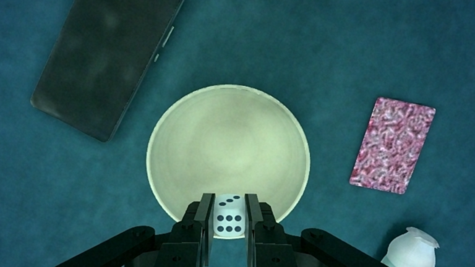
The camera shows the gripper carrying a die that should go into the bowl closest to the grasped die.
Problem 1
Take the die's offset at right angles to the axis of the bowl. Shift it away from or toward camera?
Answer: Toward
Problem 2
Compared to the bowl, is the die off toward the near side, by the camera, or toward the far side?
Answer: Toward the far side, 12 mm.
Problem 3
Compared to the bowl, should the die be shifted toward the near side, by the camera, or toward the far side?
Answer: Toward the near side, 12 mm.
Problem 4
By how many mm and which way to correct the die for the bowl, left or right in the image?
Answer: 1 mm left
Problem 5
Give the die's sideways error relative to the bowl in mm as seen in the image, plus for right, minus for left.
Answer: +1 mm
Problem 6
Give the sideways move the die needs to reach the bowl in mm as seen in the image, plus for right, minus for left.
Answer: -1 mm
